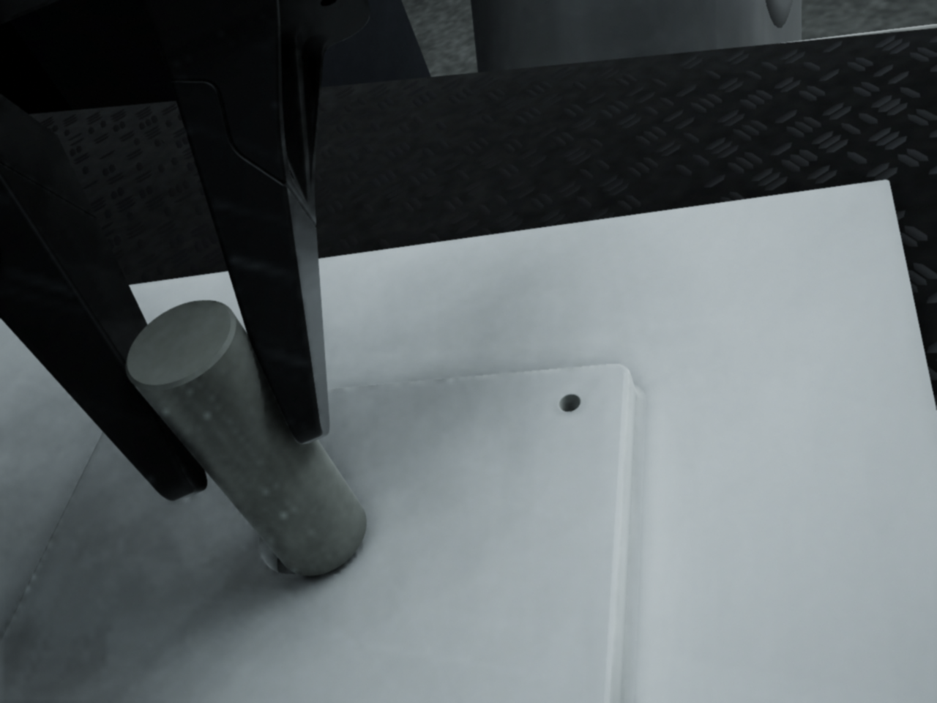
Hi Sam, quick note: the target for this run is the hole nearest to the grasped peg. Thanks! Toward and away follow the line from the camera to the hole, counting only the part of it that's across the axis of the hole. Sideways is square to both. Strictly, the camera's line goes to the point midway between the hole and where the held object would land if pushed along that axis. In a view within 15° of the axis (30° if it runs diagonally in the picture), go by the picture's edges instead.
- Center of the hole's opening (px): (304,528)
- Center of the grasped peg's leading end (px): (323,534)
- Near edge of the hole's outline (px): (328,558)
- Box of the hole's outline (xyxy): [259, 486, 351, 573]
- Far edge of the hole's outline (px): (282,500)
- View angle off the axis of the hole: 42.6 deg
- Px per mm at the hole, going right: 6.0
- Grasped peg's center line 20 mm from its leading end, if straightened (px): (270,466)
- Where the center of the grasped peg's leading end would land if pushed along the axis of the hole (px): (324,537)
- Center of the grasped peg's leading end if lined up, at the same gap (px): (302,526)
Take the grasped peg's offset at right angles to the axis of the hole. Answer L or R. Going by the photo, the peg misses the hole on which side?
R
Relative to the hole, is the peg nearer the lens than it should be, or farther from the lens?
Nearer
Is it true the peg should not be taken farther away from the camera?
No
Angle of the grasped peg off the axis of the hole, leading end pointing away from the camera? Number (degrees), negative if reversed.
1.1
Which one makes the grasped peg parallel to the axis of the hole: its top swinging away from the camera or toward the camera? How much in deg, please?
1.1 deg away
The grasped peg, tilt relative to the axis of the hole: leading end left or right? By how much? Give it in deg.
0.7 deg left
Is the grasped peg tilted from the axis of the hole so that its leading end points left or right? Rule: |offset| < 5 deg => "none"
none
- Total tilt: 1.3 deg
